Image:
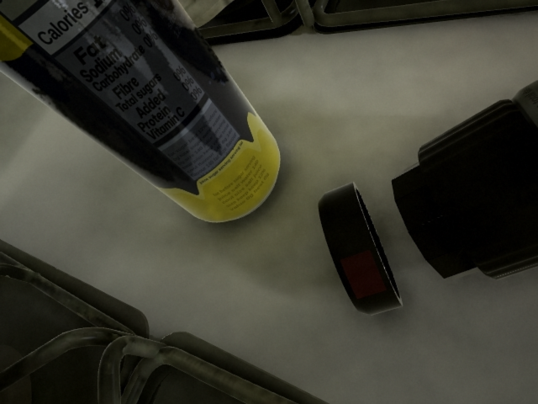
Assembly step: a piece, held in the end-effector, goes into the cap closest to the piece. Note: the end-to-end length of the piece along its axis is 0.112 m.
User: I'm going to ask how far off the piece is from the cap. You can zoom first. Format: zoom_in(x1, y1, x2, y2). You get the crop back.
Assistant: zoom_in(248, 114, 538, 404)
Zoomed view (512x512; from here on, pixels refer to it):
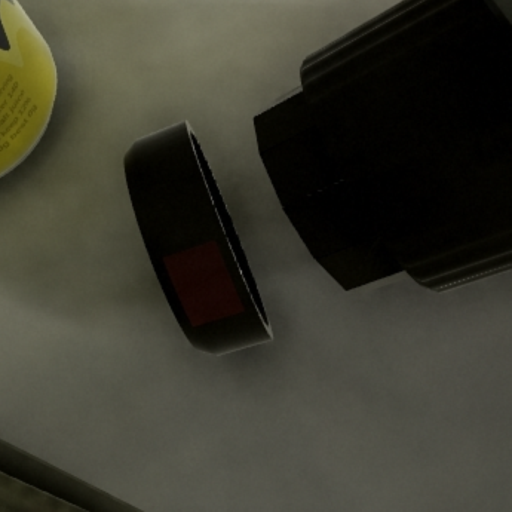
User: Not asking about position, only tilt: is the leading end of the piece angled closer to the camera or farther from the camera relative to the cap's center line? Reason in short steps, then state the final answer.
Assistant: If it were straight, the piece would be seen about 94° from end-on
It's seen about 76° from end-on
Its back end leans 94 - 76 = 18° closer to the camera, so its leading end points farther from the camera
So: farther
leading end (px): (310, 196)
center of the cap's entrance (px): (228, 225)
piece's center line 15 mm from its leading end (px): (397, 157)
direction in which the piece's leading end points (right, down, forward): [-0.71, 0.45, 0.54]
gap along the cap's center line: 14.8 mm
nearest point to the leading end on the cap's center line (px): (310, 197)
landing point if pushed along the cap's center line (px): (228, 224)
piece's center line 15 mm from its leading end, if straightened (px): (400, 165)
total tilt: 19 degrees
